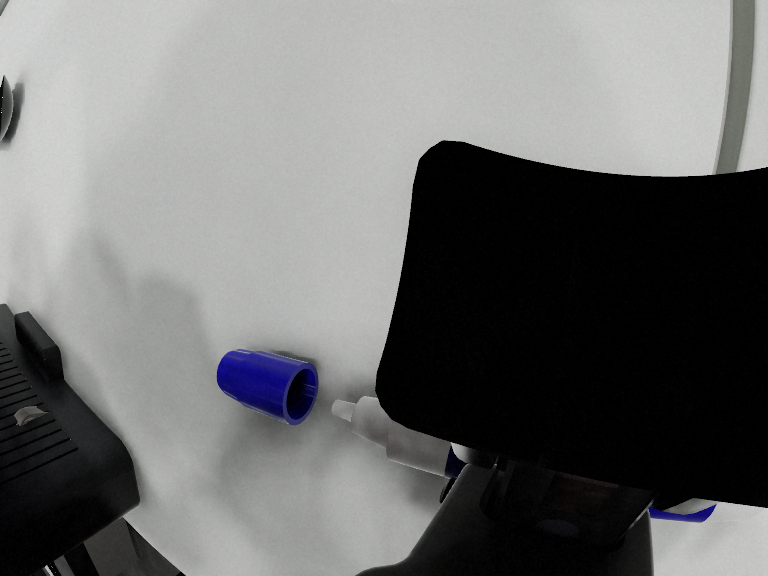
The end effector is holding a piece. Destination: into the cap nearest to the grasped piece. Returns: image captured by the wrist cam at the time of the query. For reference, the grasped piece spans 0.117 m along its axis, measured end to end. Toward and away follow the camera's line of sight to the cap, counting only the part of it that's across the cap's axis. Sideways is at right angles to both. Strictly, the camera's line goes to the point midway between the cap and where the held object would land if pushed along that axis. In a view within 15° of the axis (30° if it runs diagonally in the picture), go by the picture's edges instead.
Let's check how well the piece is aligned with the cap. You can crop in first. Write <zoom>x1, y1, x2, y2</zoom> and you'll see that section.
<zoom>230, 300, 490, 560</zoom>
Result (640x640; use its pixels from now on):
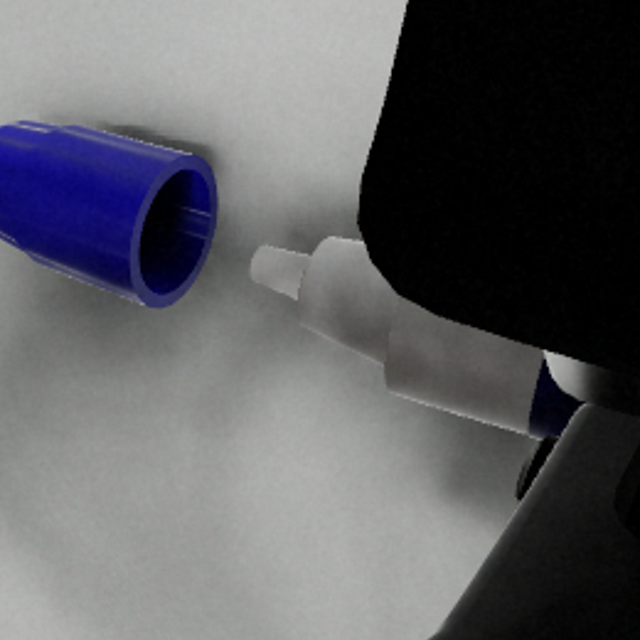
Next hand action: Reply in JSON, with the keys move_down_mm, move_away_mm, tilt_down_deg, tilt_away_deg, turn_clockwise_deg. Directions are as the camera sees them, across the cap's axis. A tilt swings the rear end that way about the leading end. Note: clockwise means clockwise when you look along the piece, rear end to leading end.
{"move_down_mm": -0.6, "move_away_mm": 1.7, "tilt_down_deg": -2, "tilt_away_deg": 0, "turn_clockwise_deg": 0}
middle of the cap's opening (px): [176, 232]
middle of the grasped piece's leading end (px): [259, 262]
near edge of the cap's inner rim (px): [144, 221]
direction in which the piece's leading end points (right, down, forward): [-0.91, -0.17, 0.37]
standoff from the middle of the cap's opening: 1.17 cm
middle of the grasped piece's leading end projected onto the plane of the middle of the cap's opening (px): [167, 234]
